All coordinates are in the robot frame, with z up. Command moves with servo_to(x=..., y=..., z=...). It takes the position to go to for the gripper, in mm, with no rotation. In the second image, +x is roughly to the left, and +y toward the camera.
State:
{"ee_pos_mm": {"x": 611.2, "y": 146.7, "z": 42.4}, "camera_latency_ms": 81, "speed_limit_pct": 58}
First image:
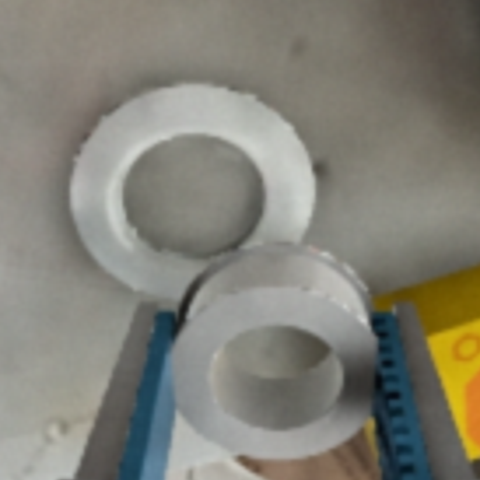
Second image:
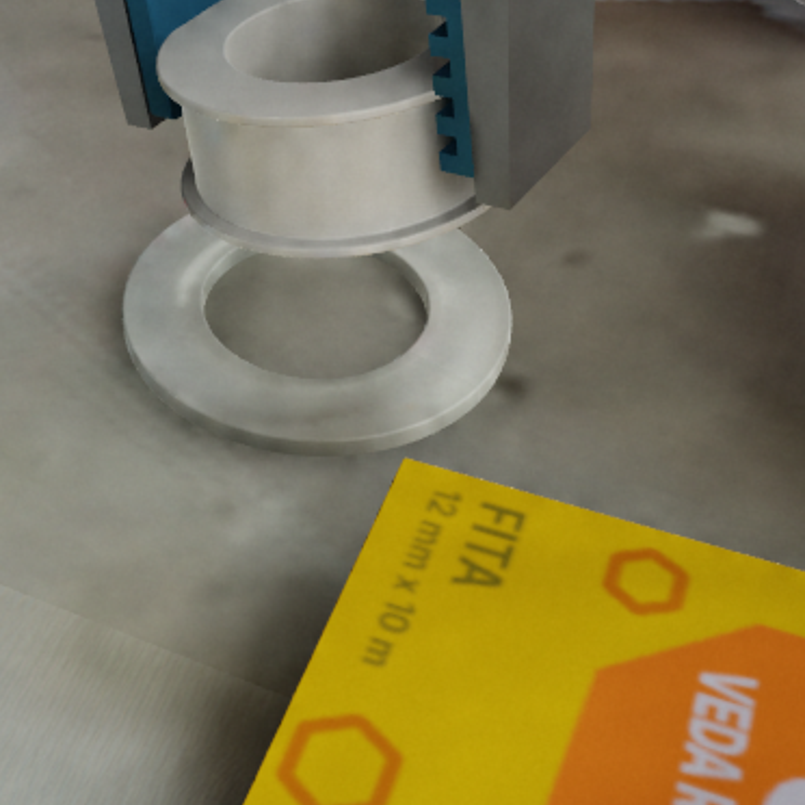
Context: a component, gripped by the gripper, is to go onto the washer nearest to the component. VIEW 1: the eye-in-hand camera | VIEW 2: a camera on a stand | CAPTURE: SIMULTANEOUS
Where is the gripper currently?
{"x": 611.2, "y": 146.7, "z": 42.4}
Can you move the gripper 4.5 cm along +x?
servo_to(x=656.2, y=146.7, z=42.4)
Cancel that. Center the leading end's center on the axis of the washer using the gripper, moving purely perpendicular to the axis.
servo_to(x=616.5, y=130.2, z=42.4)
